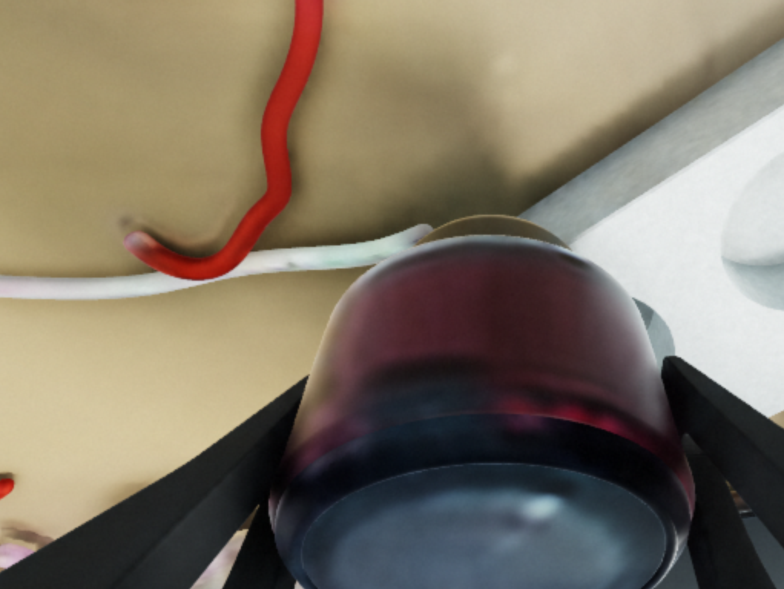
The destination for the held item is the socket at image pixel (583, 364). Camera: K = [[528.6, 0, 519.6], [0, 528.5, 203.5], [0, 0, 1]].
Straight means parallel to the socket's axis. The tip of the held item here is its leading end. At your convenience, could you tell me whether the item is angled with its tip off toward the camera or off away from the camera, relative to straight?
Toward
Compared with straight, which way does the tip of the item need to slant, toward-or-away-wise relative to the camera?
Away from the camera
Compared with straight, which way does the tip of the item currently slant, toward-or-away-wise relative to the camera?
Toward the camera
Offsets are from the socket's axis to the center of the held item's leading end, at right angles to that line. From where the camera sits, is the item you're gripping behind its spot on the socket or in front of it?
In front
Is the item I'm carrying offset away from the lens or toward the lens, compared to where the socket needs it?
It's offset toward the lens.
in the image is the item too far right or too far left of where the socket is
too far left
